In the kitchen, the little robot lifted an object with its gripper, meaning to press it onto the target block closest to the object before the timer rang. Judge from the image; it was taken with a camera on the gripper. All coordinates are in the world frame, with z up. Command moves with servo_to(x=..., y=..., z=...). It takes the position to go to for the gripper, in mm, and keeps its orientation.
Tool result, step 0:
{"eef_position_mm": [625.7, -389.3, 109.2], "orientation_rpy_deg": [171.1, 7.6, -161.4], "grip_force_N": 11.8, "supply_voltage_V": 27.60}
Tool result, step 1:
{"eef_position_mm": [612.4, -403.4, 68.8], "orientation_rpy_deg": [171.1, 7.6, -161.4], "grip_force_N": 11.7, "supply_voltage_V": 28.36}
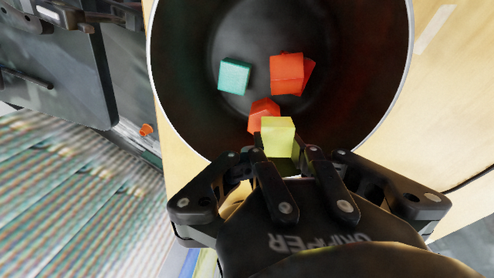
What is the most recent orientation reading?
[171.1, 7.6, -161.4]
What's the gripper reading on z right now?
68.8
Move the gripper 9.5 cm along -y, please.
servo_to(x=612.4, y=-498.4, z=68.8)
